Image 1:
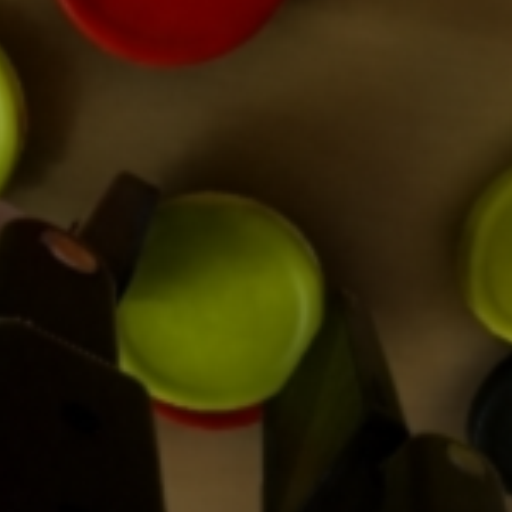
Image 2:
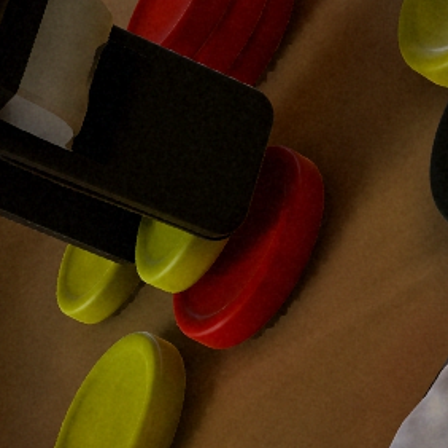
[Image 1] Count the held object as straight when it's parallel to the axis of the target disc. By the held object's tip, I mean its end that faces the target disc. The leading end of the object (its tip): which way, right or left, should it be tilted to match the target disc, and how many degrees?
Left, 6°
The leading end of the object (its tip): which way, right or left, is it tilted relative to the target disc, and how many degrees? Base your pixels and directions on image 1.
Right, 6°
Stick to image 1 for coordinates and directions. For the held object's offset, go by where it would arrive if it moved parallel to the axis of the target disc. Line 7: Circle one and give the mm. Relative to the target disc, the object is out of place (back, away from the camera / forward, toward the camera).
Forward, toward the camera, 8.4 mm
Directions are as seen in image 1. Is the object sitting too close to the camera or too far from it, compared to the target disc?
Too close
